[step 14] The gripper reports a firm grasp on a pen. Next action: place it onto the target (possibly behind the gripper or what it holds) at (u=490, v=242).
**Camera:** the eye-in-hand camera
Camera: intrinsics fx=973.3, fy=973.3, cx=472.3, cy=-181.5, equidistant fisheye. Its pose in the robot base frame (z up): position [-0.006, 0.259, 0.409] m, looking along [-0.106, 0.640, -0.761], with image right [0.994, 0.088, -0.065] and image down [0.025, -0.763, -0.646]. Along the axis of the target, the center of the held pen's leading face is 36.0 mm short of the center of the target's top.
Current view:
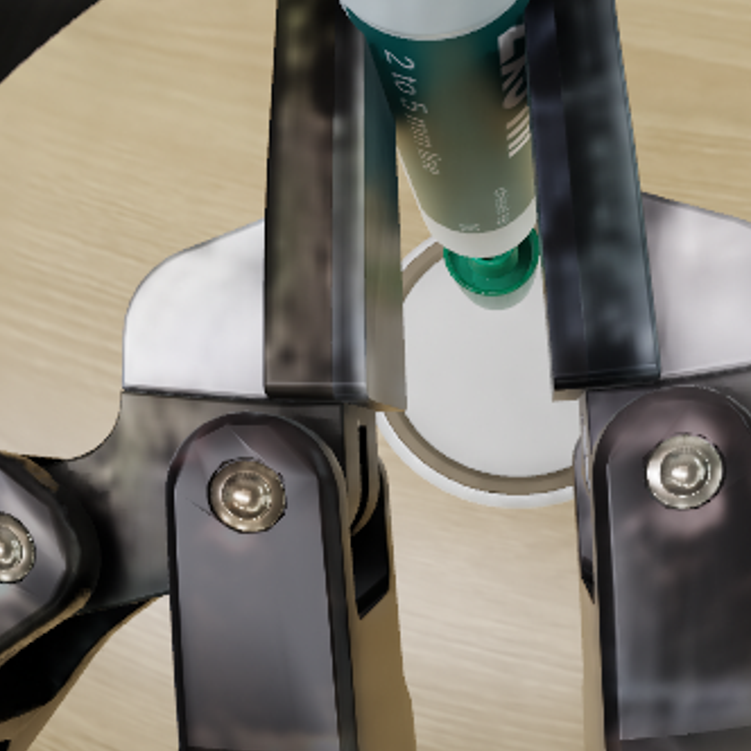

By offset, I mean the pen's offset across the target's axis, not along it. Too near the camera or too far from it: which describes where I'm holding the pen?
Too near the camera.
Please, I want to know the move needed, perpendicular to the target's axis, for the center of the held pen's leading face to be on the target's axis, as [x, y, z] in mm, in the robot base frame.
[-0.5, 3.1, 0.0]
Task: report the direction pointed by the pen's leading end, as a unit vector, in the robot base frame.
[-0.02, 0.07, -1.00]
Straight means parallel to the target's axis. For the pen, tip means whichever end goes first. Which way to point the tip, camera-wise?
Toward the camera.
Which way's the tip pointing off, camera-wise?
Away from the camera.
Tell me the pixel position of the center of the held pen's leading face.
(480, 201)
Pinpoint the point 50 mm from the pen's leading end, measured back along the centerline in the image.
(458, 89)
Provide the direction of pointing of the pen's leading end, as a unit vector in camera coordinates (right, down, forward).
[0.05, 0.59, 0.80]
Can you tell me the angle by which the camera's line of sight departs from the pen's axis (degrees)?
14.2°
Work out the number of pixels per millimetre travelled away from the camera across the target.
5.0
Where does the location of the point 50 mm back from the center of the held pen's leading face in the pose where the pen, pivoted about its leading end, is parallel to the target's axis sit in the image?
(453, 61)
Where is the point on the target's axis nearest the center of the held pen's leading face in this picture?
(478, 182)
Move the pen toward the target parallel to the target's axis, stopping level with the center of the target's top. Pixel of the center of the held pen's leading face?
(491, 258)
